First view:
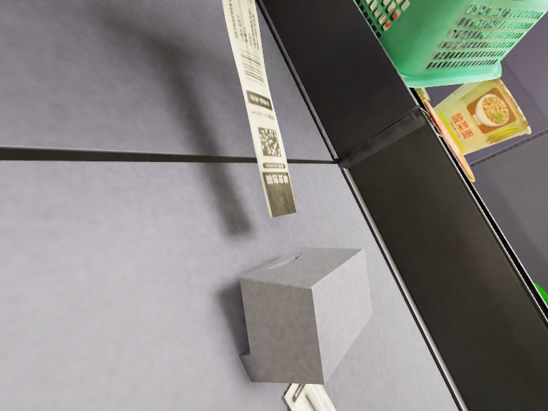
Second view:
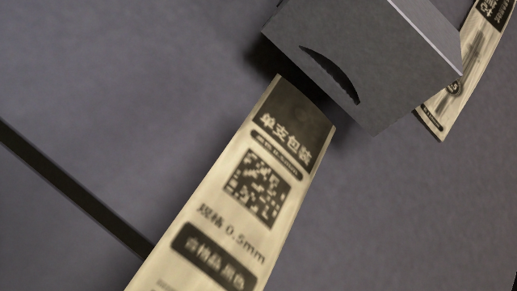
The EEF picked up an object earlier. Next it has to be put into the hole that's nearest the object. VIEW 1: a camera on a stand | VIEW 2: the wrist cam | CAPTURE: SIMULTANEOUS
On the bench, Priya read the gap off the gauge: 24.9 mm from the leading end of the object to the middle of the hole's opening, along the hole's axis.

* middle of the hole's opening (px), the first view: x=289, y=260
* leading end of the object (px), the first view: x=285, y=214
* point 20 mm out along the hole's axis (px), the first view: x=284, y=224
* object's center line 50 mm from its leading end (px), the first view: x=267, y=128
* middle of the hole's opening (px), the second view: x=333, y=71
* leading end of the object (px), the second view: x=308, y=100
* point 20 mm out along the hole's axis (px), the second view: x=322, y=98
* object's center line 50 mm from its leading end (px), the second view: x=247, y=208
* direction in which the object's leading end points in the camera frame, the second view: [0.37, -0.60, 0.71]
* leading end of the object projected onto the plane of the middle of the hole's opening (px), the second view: x=323, y=66
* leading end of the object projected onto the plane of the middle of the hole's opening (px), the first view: x=291, y=258
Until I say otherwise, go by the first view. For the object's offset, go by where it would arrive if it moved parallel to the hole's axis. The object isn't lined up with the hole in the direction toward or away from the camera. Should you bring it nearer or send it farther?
Nearer
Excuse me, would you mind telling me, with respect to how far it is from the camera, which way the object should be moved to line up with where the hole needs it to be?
Nearer the camera
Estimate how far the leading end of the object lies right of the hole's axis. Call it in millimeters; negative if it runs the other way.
+1.3
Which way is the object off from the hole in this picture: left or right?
right
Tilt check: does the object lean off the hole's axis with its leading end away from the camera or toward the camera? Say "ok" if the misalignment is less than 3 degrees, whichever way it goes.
toward
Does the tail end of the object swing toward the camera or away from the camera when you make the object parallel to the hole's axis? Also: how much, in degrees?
toward, 5 degrees
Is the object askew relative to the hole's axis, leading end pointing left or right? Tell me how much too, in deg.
right, 4 degrees
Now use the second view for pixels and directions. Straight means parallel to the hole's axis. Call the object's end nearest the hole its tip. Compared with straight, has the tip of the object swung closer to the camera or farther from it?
closer
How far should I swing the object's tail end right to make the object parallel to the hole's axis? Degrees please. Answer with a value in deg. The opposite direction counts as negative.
+3
